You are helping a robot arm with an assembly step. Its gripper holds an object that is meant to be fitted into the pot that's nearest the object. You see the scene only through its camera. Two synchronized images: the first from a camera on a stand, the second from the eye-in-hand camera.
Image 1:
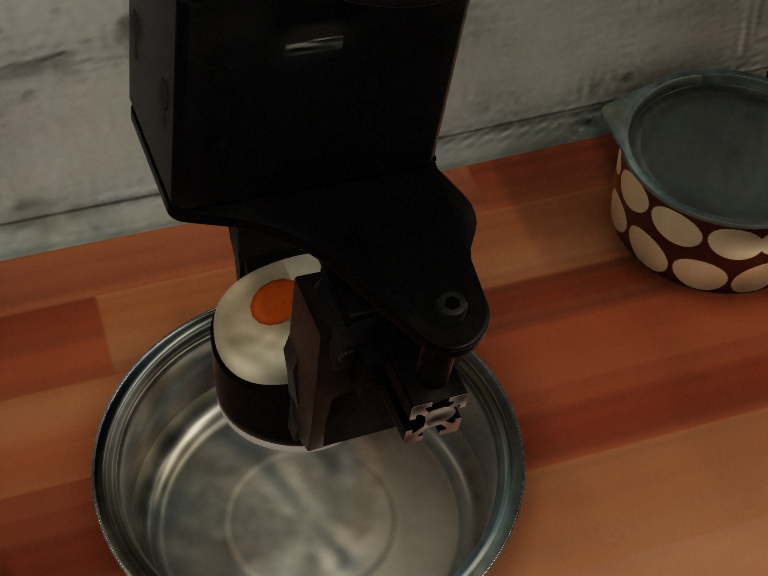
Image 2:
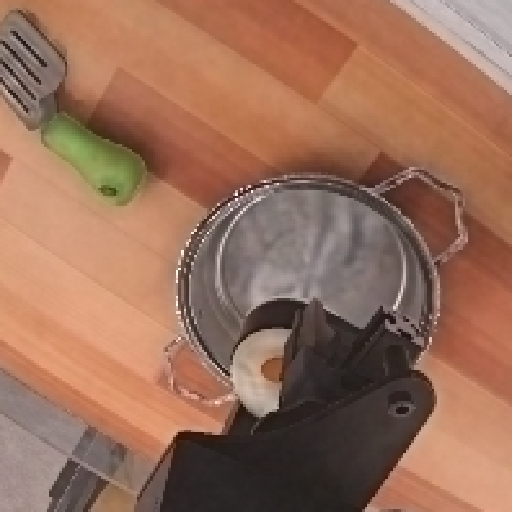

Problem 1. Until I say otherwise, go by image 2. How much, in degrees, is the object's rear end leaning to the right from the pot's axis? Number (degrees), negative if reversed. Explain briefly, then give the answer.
Leading end at [297, 340]
10 mm back along its center line: [295, 356]
If it were straight, that would be at [295, 356]
The difference has a component of 0.0 px to the left
At about 3.17 px/mm, that's 0.0 / 3.17 = 0.0 mm
Its rear end leans asin(0.0 / 10) = 0° that way
So: 0

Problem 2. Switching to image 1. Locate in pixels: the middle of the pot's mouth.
[309, 452]

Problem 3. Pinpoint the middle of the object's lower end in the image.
[306, 386]

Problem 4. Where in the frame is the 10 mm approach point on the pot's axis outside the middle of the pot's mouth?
[309, 427]

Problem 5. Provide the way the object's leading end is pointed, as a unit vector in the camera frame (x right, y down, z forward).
[-0.04, 0.64, 0.77]

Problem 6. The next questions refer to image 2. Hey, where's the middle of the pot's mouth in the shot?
[305, 305]

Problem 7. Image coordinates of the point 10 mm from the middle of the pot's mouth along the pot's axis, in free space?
[303, 317]

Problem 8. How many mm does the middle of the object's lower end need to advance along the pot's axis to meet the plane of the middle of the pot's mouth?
26.4 mm

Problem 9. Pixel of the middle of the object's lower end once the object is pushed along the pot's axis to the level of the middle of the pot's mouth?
[303, 305]

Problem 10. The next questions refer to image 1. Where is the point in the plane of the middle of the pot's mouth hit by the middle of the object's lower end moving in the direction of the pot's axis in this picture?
[308, 454]
